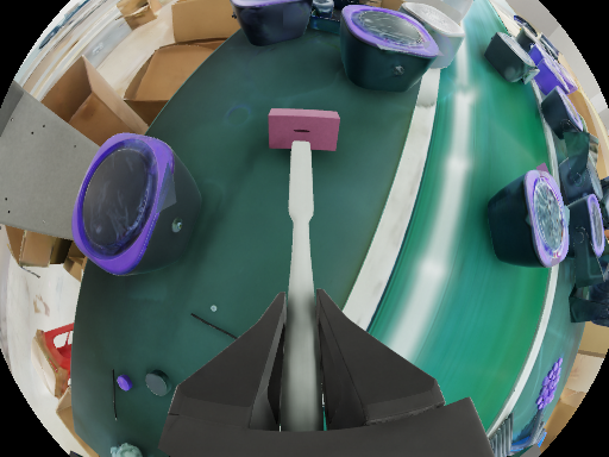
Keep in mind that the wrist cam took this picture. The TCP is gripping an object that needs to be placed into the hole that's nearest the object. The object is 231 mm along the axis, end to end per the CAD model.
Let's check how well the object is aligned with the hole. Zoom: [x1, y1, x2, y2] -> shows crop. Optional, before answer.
[250, 100, 370, 220]
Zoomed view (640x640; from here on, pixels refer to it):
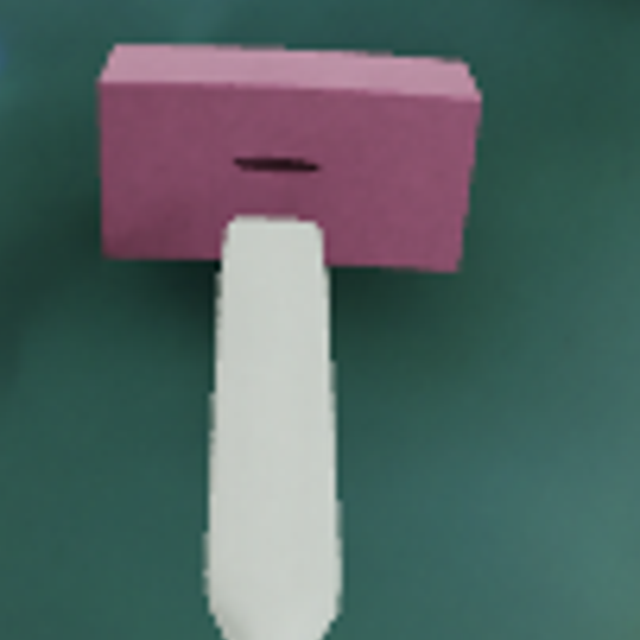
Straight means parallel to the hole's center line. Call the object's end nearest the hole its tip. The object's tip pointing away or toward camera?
toward
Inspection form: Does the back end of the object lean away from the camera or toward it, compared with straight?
The back end leans 5° away from the camera.
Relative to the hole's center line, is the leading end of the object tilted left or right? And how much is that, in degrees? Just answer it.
left, 1°
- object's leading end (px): (273, 221)
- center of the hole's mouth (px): (276, 164)
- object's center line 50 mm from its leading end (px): (274, 383)
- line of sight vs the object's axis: 29°
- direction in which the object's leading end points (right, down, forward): [-0.01, -0.78, 0.62]
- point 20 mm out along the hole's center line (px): (275, 201)
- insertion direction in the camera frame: [-0.01, -0.72, 0.69]
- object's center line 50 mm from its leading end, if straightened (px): (271, 356)
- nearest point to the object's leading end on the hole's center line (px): (275, 229)
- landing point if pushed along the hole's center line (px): (274, 158)
